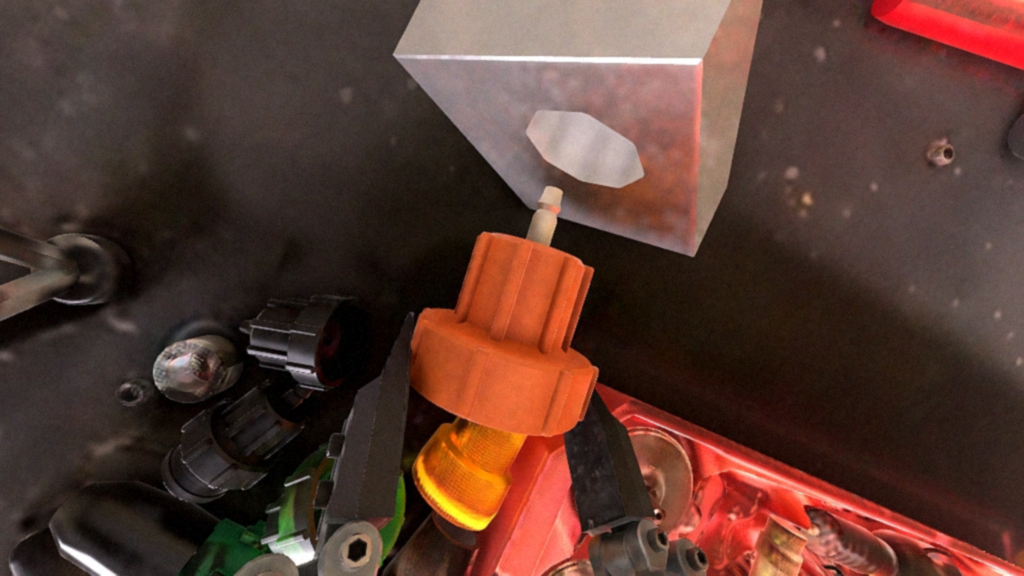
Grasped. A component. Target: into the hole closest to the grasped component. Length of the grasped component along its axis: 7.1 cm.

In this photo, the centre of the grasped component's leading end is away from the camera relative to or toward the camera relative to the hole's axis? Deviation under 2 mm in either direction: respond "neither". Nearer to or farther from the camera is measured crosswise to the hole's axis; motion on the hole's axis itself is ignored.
neither

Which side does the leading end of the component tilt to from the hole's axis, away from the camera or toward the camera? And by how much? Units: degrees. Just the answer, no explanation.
Toward, 4°

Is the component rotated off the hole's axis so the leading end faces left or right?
Left
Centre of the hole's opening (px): [582, 153]
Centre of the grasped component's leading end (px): [554, 189]
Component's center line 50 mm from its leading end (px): [509, 330]
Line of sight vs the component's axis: 75°
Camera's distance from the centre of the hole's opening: 12.6 cm
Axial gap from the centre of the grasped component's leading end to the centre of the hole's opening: 15.4 mm
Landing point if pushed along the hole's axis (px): [574, 149]
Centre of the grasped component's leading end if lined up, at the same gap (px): [563, 193]
